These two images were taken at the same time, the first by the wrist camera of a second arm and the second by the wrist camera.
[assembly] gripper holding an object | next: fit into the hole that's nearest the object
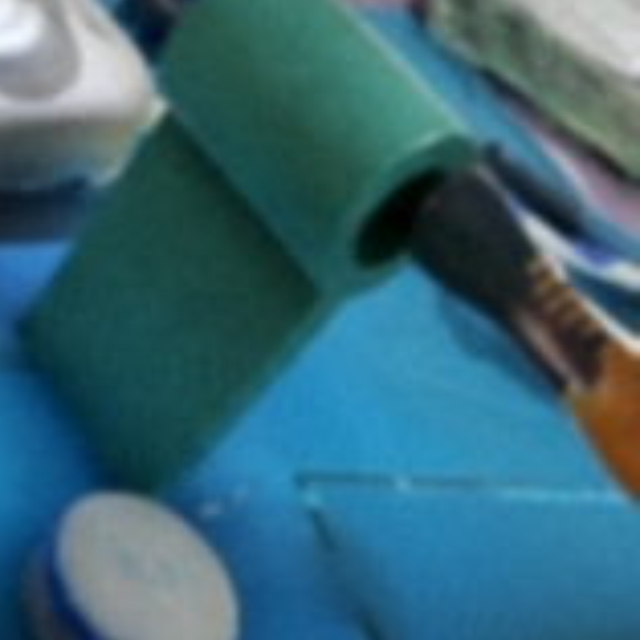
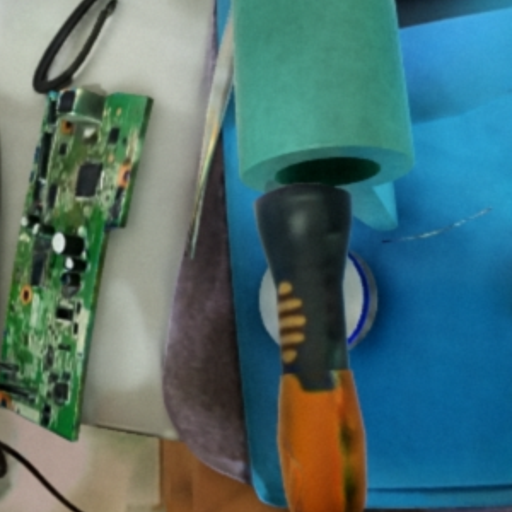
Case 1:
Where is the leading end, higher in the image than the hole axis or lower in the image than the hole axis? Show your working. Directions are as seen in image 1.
Leading end at (438, 207), hole at (402, 219)
Gap along the axis ≈ 4.6 mm
Pushed straight in, it lands at (418, 184)
Its miss has a component of 35.2 px up in the image
Scale that way ≈ 6.35 px/mm
Offset = 35.2 / 6.35 = 5.5 mm
So: higher
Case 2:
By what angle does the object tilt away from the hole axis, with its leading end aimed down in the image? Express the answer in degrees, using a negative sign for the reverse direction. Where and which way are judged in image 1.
5
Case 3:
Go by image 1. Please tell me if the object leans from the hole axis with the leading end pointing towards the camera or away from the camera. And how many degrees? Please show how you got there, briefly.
If it were straight, the object would be seen about 69° from end-on
It's seen about 68° from end-on
Its rear end leans 69 - 68 = 1° towards the camera, so its leading end points away from the camera
So: away, 1°
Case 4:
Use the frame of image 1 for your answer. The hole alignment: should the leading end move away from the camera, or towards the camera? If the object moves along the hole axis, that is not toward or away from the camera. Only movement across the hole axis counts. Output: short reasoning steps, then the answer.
Image 1: leading end at (438, 207), hole at (402, 219)
Image 2: leading end at (302, 191), hole at (327, 173)
Let g be the gap along the axis, d the offset away from image 1's camera, and s the offset downward in image 1
s ≈ -5.5 mm
In image 1 it looks 2.4 mm out along the axis: 0.93 g + 0.37 d = 2.4
In image 2 it looks -4.9 mm across the axis (right is positive): 1.0 d - 0.01 s = -4.9
Solving: g = 4.6 mm, d = -5.0 mm
So: away
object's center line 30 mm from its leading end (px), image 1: (575, 354)
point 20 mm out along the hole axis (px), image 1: (483, 320)
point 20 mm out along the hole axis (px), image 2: (337, 274)
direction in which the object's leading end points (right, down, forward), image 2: [-0.09, -0.98, 0.16]
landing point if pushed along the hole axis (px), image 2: (300, 168)
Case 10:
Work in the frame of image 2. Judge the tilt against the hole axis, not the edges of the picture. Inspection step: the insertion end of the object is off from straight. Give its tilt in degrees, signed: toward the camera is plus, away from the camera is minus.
-5°
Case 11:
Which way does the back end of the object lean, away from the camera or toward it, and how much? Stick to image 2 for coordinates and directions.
Toward the camera, 5 degrees.
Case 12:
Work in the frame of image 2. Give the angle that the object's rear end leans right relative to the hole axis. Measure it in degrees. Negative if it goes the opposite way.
-1
